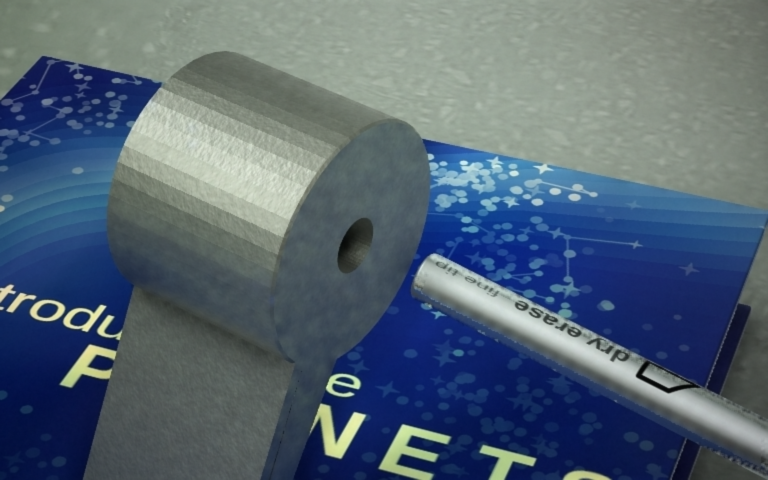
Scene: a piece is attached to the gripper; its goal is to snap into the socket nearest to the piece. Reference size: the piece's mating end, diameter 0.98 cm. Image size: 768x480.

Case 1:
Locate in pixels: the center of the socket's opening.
x=355, y=245
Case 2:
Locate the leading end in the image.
x=422, y=274
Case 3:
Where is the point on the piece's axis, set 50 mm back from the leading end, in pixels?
x=652, y=390
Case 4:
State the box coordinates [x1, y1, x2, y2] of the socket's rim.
[337, 217, 373, 273]
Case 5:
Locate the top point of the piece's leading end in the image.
x=433, y=252
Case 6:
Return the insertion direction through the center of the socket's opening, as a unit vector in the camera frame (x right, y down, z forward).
[-0.81, -0.36, 0.46]
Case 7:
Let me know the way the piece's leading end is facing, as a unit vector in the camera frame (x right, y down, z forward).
[-0.84, -0.42, 0.33]
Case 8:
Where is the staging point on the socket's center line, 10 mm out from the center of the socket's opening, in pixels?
x=396, y=264
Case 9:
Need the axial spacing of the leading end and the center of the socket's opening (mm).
15.6 mm
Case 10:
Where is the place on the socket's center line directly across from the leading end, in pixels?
x=420, y=274
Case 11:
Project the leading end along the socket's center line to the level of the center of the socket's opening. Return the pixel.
x=357, y=245
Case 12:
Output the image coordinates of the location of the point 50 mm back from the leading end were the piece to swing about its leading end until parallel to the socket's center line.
x=647, y=376
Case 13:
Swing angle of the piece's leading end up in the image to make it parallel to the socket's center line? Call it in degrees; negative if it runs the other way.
-2
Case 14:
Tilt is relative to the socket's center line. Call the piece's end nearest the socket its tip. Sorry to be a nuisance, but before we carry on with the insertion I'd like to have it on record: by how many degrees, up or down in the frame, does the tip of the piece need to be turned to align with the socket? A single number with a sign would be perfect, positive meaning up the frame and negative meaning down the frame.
-2°
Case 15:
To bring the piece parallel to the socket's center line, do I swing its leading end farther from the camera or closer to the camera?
farther
